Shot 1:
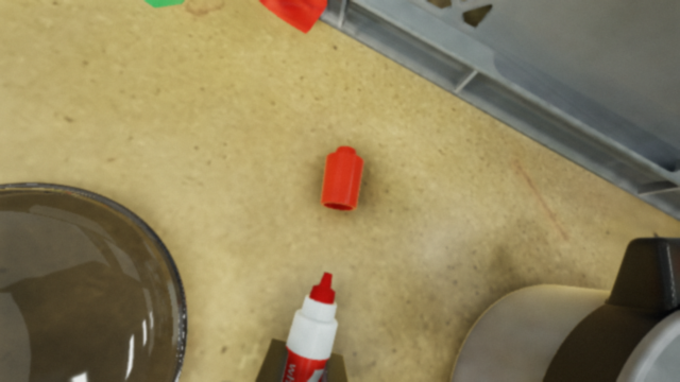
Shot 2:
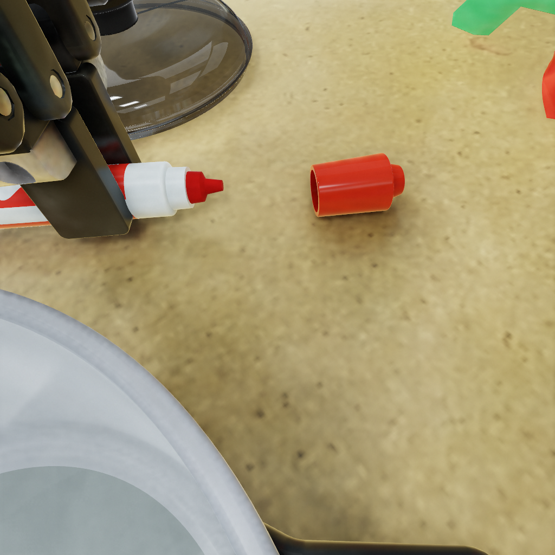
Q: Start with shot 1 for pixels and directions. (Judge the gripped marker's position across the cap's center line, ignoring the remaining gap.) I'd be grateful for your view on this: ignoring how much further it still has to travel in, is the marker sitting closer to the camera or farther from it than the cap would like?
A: closer
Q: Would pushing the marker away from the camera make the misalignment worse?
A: No
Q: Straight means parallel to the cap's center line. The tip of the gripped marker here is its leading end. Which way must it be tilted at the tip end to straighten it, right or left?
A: left
